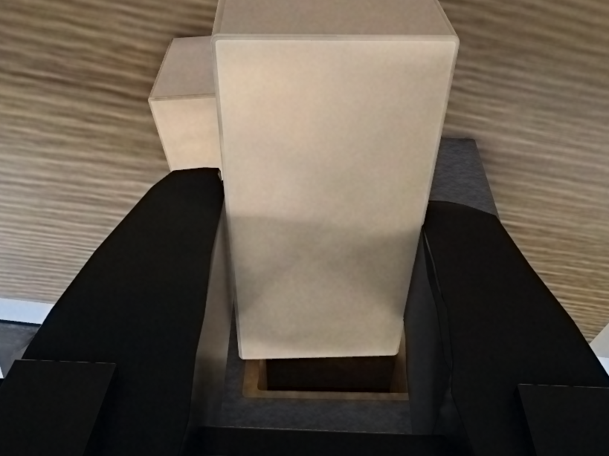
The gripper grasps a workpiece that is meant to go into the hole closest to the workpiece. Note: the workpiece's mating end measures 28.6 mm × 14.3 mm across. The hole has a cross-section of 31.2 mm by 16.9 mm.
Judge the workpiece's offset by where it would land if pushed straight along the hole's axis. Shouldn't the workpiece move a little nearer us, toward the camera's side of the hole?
No
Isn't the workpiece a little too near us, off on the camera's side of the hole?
Yes
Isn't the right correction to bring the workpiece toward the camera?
No
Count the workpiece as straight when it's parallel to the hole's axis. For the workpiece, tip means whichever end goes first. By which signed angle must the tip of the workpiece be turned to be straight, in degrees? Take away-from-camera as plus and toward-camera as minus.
+3°
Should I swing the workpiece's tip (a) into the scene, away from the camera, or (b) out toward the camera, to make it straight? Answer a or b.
a
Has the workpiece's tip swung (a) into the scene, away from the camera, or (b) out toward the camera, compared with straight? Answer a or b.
b
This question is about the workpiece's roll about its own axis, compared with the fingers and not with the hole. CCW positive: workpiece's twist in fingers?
+6°
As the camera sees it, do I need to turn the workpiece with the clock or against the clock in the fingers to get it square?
with
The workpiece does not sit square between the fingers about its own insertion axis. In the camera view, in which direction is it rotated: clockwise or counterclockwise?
Counterclockwise
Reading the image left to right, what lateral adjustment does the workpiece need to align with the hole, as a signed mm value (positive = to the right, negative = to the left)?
+4 mm
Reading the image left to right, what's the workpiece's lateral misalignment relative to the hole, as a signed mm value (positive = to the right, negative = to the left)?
-4 mm
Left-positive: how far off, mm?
4 mm
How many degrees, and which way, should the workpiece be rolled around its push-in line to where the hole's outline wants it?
5° clockwise.
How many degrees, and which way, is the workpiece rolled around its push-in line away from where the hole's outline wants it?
5° counterclockwise.
